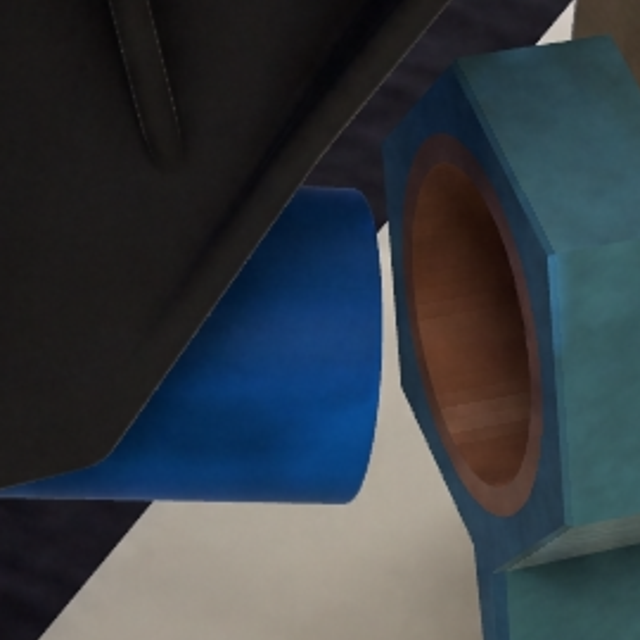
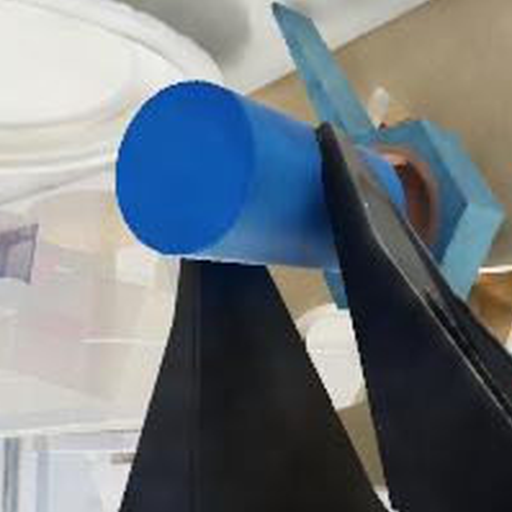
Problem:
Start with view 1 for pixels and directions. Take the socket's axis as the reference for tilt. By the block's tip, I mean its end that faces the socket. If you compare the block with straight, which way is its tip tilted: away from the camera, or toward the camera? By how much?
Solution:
Toward the camera, 5.9 degrees
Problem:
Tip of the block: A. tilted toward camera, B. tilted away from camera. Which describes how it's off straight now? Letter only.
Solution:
A
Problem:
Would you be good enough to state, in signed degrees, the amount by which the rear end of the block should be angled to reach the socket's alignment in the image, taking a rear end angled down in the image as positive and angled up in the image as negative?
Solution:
+12.0°
